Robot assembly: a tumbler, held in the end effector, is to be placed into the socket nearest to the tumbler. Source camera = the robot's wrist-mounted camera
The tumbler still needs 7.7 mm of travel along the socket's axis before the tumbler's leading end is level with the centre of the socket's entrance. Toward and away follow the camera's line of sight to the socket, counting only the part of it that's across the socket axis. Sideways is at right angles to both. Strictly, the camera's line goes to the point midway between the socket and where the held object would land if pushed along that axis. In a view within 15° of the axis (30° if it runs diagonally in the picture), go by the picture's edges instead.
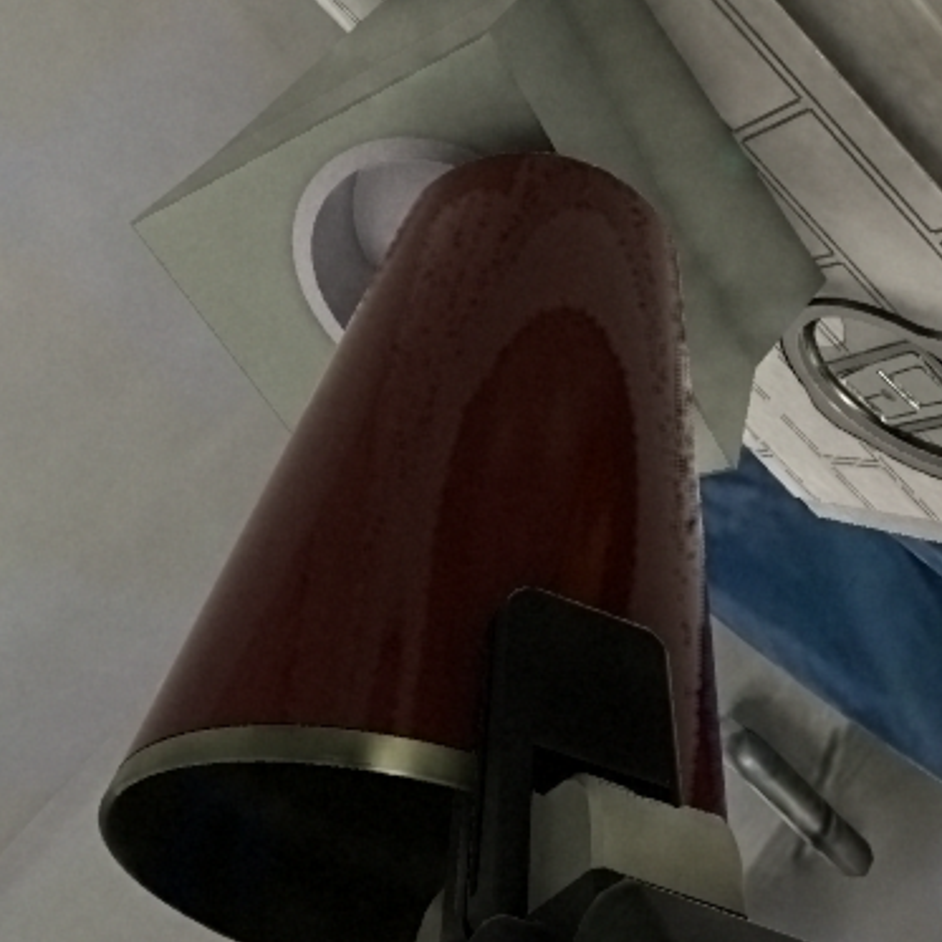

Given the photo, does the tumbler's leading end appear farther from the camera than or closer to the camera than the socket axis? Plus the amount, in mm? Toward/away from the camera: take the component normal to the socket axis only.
27.5 mm closer

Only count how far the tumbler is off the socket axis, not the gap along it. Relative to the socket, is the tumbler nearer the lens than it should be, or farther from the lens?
Nearer

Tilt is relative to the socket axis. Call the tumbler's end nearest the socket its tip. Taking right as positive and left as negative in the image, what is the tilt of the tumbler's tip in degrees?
-11.0°

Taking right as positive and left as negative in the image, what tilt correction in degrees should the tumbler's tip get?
11.0°

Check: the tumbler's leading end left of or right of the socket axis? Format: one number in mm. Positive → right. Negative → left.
20.2

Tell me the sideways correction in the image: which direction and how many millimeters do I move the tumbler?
Left, 20.2 mm

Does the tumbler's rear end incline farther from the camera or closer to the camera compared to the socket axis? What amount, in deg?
1.0° farther
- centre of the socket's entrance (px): (434, 283)
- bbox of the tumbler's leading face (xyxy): [399, 148, 678, 370]
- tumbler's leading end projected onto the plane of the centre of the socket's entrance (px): (544, 253)
